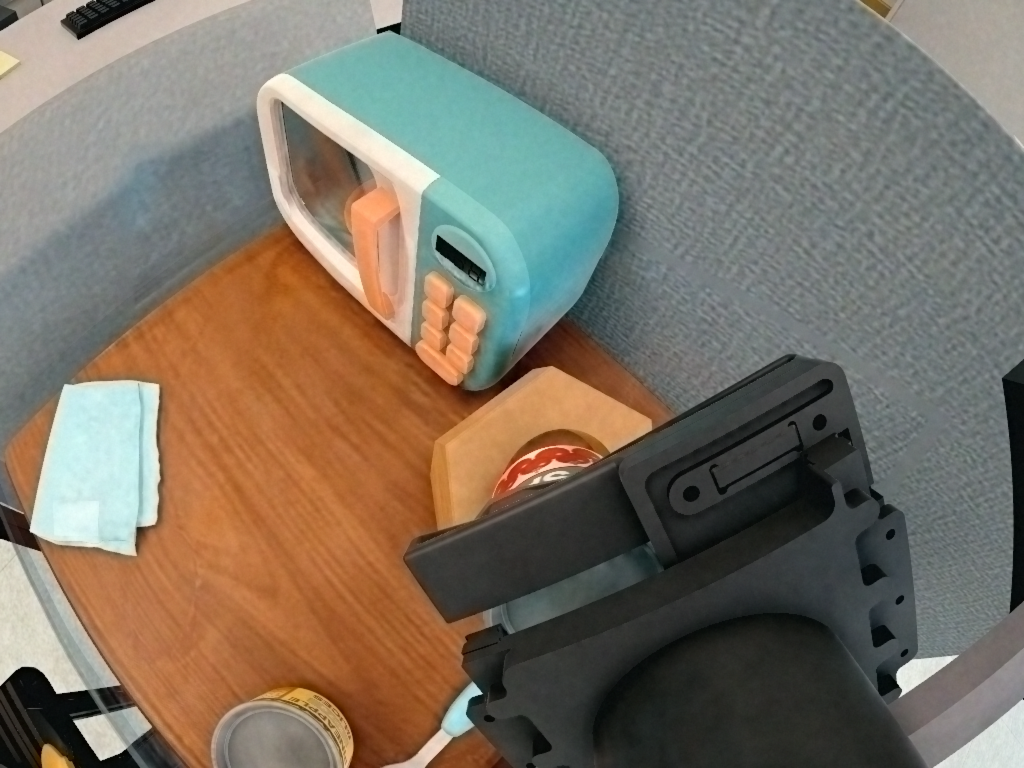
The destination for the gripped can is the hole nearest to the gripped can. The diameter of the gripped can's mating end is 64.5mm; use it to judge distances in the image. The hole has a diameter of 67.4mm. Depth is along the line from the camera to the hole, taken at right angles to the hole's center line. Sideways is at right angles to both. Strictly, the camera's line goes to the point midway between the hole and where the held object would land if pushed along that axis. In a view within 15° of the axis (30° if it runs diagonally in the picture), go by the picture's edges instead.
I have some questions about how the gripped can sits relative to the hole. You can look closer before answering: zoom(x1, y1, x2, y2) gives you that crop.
zoom(320, 358, 730, 768)
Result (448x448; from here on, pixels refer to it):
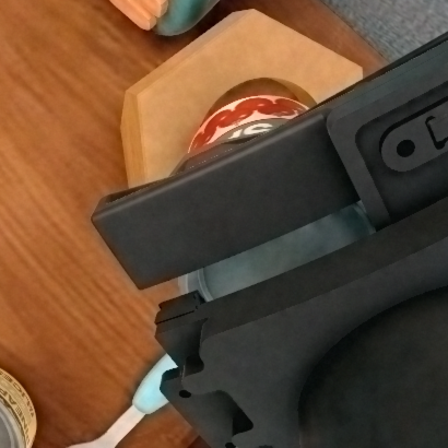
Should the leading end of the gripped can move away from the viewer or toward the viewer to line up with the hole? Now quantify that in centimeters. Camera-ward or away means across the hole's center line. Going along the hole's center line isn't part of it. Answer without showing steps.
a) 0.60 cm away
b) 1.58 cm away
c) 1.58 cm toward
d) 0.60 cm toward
a
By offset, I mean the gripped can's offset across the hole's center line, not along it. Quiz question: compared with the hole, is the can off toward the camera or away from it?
Toward it
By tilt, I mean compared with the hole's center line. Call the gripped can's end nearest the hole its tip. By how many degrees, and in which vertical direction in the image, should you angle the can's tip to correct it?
18° down
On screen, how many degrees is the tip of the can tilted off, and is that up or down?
18°, up
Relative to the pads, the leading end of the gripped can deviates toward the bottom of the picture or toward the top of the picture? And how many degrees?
Up, 1°
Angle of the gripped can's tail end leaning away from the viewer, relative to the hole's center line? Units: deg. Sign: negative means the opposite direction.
-12
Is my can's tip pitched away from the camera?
Yes.
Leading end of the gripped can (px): [262, 167]
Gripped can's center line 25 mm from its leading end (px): [270, 193]
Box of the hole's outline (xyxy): [194, 77, 329, 222]
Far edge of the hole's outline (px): [322, 175]
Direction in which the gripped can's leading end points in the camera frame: [-0.02, -0.16, 0.99]
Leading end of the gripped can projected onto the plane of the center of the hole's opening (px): [248, 161]
